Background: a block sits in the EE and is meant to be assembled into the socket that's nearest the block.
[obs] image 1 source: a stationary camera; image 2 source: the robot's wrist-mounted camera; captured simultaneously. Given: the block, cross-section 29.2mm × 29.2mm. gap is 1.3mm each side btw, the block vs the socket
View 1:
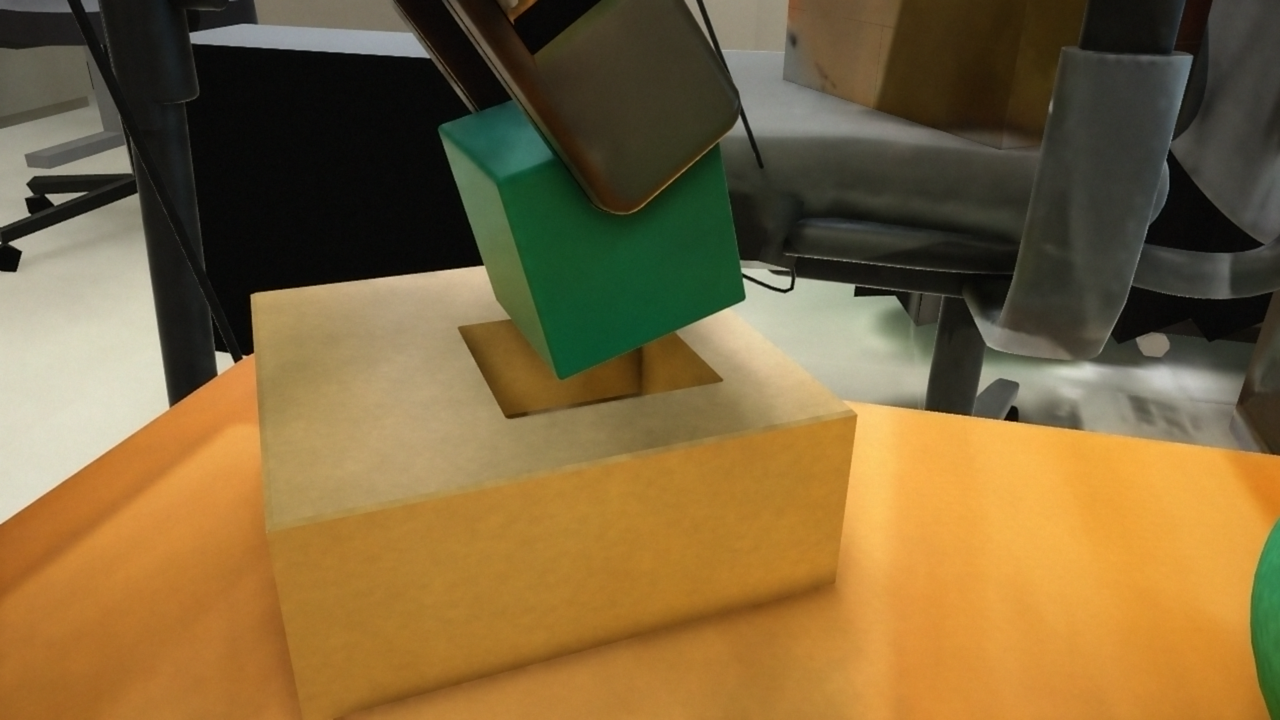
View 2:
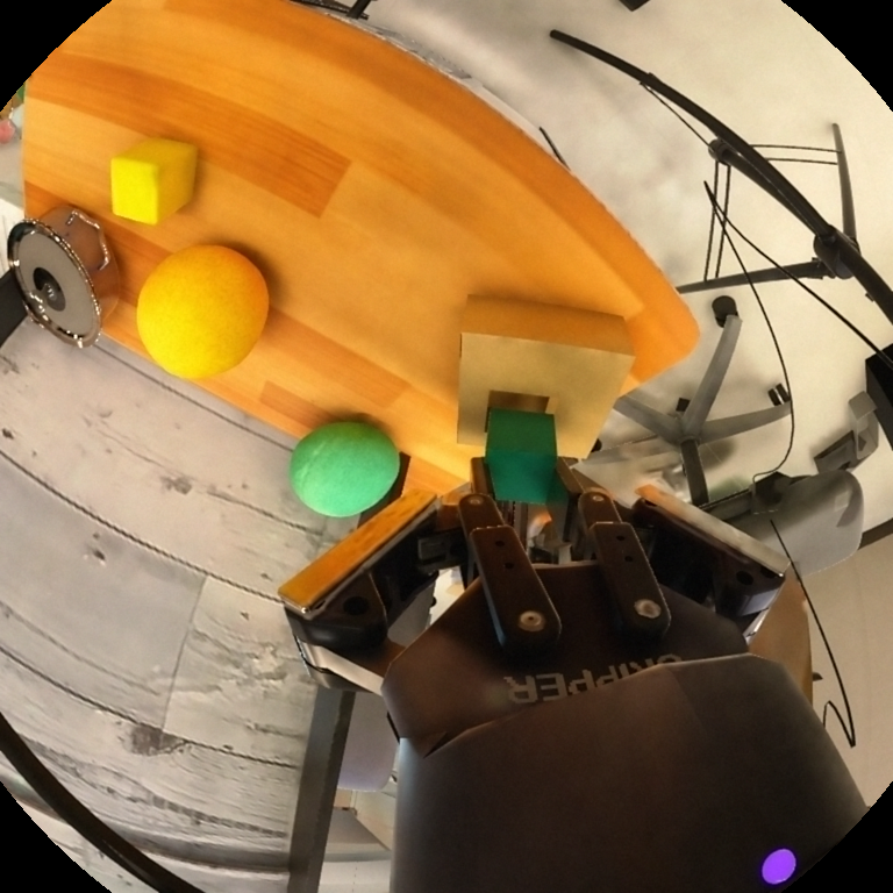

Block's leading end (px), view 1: x=615, y=301
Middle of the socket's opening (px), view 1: x=583, y=352
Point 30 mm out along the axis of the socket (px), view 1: x=580, y=153
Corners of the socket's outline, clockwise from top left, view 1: x=456, y=326, x=642, y=300, x=725, y=381, x=506, y=419
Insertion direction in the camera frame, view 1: [-0.01, 0.90, 0.44]
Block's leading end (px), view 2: x=519, y=435
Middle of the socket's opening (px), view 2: x=519, y=416
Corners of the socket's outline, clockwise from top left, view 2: x=489, y=389, x=559, y=398, x=545, y=439, x=483, y=432
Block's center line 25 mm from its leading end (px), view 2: x=517, y=471
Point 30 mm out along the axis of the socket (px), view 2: x=517, y=469
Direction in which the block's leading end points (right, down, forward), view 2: [0.17, -0.64, 0.75]
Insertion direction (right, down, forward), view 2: [0.14, -0.81, 0.57]
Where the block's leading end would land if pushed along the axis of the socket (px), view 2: x=519, y=423
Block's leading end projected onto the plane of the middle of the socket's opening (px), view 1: x=614, y=345
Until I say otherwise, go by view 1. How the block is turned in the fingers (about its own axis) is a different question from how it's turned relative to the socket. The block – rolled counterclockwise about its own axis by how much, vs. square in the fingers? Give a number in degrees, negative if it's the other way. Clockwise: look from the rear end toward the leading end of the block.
0
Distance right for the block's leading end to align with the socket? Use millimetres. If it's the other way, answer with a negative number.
-4.8
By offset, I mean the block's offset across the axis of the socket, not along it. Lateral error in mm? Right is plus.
4.8 mm
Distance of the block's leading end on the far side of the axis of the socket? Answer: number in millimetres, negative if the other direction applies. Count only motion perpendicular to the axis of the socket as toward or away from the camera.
2.5
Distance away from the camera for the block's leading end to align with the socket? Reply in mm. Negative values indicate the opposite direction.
-2.5
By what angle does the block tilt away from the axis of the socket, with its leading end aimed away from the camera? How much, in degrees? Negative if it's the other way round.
7
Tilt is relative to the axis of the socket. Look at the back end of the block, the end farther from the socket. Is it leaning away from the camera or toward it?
Toward it
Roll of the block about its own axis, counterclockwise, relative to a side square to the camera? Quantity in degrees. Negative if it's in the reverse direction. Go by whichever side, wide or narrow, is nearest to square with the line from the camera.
17
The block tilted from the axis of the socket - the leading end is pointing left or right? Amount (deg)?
Right, 13°
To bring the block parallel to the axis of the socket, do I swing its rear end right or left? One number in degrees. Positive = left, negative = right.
-13
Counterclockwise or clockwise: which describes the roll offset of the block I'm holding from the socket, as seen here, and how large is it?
Counterclockwise, 3°.
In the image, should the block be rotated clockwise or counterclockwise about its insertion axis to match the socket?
clockwise
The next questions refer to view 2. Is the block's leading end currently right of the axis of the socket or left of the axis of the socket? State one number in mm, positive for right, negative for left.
0.1
